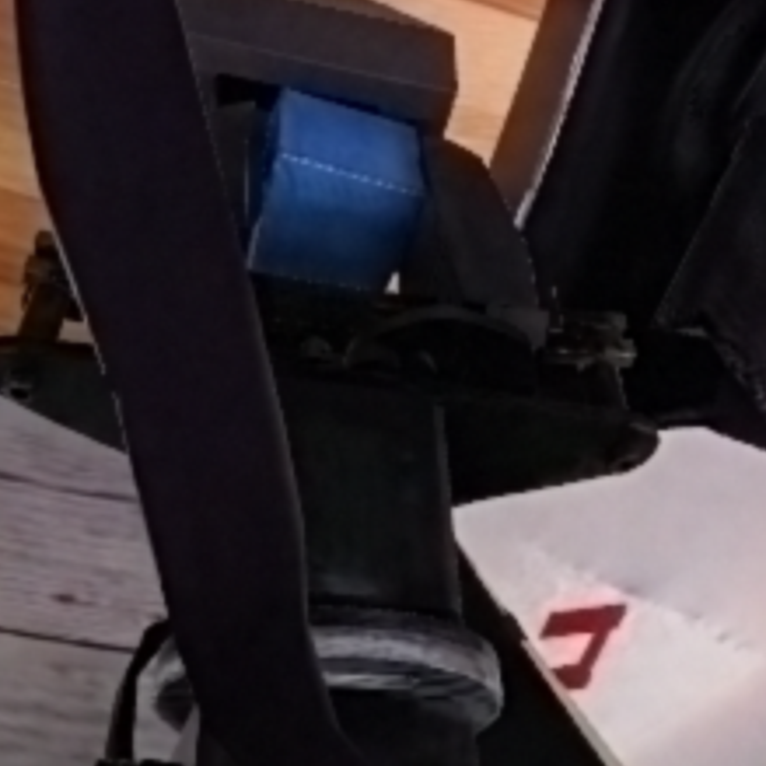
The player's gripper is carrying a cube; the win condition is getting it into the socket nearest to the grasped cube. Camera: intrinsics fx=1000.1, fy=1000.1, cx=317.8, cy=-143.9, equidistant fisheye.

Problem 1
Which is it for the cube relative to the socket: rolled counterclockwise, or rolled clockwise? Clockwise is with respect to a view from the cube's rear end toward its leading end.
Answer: clockwise
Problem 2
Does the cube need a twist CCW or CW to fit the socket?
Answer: It needs a 7.5° twist CCW.
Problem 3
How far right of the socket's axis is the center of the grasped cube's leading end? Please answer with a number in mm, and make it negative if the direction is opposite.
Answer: 9.1
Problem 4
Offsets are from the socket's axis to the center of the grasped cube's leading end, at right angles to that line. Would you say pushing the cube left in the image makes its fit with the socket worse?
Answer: No
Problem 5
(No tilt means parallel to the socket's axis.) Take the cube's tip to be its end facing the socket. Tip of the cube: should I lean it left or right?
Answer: Right.
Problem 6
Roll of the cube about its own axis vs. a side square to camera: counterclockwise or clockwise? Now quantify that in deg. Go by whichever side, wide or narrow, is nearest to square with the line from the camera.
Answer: clockwise, 21.8°
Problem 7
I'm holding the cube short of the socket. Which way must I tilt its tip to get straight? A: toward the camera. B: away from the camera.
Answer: A
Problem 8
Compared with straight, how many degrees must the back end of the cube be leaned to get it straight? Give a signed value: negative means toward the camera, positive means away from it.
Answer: +9.3°
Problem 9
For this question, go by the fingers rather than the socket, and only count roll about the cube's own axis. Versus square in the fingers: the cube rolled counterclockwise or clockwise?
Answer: clockwise
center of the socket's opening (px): (283, 155)
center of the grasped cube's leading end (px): (326, 164)
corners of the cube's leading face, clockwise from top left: (281, 83), (416, 125), (367, 238), (238, 200)
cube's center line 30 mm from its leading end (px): (329, 237)
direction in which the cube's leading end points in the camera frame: [-0.01, -0.16, 0.99]
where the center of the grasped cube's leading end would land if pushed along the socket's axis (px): (327, 155)
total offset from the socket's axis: 9.4 mm
